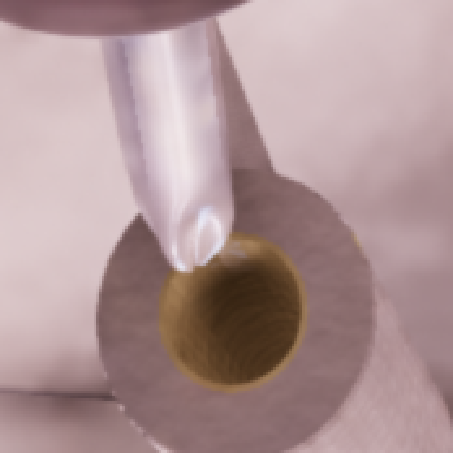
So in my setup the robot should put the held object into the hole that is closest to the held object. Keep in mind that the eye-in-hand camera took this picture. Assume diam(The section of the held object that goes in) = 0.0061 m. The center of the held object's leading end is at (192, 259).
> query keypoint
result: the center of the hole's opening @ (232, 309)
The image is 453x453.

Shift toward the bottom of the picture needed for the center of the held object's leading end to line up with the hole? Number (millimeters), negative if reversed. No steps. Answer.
+1.4
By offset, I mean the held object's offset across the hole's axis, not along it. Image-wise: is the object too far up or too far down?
Too far up
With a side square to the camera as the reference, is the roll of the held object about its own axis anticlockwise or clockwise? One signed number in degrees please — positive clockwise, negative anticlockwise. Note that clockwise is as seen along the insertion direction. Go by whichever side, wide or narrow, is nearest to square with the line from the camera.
-20
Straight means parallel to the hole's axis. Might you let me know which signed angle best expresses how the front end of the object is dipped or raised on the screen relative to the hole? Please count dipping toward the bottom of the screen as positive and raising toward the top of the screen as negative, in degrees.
+9°
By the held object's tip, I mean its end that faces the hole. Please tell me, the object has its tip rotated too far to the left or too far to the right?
Too far to the left.
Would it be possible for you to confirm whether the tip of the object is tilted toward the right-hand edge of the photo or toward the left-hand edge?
It is tilted toward the left-hand edge.
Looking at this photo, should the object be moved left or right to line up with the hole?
It should be moved right.
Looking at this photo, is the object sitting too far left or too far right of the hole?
It's sitting too far left.
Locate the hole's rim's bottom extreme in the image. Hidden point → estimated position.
(235, 385)
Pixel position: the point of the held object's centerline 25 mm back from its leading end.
(156, 34)
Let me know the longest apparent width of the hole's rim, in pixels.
147 px
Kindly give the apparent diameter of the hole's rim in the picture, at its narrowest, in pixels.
136 px
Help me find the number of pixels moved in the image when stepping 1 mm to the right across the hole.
15.6
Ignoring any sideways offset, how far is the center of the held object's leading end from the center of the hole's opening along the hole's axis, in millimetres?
6.1 mm
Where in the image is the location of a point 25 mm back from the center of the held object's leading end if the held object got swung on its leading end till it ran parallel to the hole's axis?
(81, 113)
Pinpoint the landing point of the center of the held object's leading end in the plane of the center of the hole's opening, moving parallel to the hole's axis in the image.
(213, 288)
